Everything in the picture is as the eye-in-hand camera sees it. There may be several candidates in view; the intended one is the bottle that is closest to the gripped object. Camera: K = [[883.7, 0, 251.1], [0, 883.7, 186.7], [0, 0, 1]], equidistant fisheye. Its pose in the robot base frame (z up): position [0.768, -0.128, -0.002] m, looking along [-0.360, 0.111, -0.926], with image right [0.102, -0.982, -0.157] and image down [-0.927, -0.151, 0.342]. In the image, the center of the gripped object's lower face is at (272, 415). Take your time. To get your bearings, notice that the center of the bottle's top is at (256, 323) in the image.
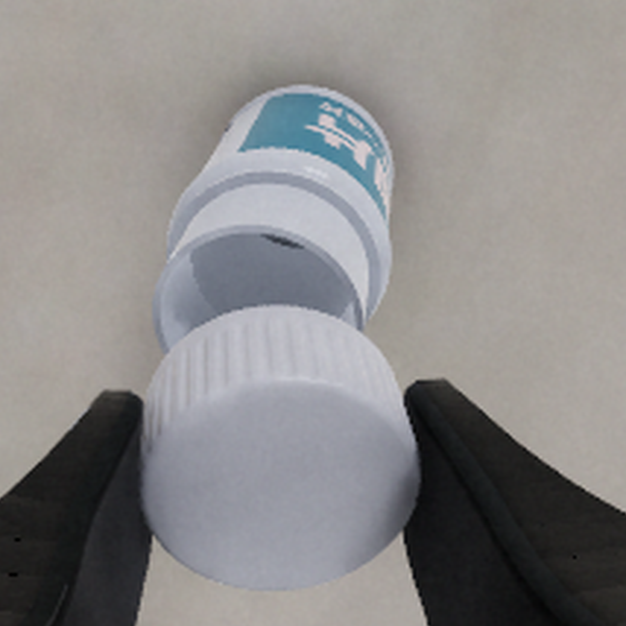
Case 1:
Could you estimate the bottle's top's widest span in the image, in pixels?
215 px
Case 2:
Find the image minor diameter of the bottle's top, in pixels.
185 px
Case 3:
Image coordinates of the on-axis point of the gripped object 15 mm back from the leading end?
(279, 482)
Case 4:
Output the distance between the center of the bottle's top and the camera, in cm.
12.7 cm
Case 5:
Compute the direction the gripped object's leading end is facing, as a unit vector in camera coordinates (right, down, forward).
[-0.05, -0.34, 0.94]
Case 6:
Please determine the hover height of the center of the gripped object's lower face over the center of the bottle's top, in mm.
8.2 mm
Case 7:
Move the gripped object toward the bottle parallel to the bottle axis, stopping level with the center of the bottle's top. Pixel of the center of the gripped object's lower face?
(279, 384)
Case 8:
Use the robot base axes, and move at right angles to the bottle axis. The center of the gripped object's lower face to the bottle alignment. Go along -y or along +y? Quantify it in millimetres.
+y, 4.5 mm
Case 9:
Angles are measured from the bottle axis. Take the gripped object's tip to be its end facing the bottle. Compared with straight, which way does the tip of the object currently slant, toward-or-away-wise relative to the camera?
Away from the camera
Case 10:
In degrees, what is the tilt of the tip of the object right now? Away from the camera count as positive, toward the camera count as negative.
+3°
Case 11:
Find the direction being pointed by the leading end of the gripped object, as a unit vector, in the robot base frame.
[-0.03, 0.20, -0.98]
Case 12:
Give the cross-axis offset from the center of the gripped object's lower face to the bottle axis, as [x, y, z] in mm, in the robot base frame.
[9.7, 4.5, 0.0]
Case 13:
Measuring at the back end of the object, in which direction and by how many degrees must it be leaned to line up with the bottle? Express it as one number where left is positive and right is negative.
+11°
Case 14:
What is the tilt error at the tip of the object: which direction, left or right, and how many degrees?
Left, 11°
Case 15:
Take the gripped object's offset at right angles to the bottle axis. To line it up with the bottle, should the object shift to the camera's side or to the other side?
the camera's side
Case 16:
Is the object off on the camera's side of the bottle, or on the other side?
the other side
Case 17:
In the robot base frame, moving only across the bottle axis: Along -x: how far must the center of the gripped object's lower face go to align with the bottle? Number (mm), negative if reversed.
-9.7
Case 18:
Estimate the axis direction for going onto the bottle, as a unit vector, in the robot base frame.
[0.00, 0.00, -1.00]
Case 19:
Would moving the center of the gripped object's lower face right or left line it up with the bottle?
left
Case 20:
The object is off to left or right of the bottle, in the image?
Right
